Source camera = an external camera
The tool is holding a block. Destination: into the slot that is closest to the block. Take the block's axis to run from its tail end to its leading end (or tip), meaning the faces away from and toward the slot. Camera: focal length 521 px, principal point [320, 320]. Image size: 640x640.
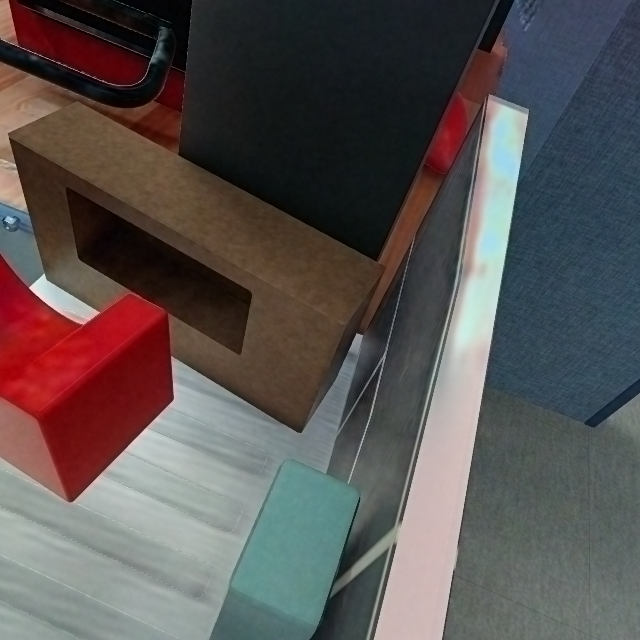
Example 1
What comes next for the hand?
Swing the block's tail end 3 degrees down in the image and 3 degrees away from the camera, pivoting on its leading end. Roll it 7 degrees clockwise, as seen from its tail end. Move the block 9 mm down in the image and 14 mm away from the camera. Then push it straight in.
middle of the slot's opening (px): [156, 274]
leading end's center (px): [64, 300]
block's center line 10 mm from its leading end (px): [26, 326]
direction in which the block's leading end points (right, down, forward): [0.46, -0.56, 0.69]
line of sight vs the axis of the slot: 59 degrees
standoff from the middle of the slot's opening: 31 mm
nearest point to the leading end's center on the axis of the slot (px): [73, 344]
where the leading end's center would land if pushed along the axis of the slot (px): [155, 230]
